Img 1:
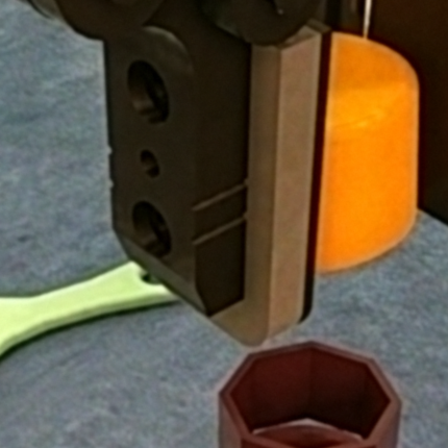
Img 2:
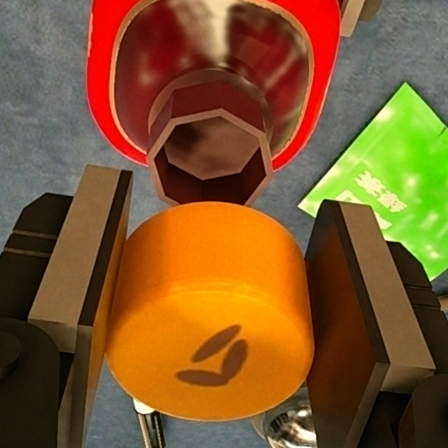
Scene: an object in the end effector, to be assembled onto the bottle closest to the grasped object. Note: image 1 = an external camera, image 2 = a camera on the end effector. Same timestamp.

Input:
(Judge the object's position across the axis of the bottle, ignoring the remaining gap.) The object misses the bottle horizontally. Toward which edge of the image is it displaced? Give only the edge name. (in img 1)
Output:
left
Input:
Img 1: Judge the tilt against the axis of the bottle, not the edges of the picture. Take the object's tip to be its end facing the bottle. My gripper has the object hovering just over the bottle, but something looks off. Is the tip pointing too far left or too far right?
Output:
Too far right.
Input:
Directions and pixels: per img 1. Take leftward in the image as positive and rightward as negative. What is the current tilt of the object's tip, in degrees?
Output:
-4°
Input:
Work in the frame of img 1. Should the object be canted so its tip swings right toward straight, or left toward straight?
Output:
Left
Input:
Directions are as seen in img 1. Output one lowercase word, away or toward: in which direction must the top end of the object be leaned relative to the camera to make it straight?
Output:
toward
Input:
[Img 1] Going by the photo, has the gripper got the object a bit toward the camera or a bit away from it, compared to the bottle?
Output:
A bit away from the camera, 2.2 mm.
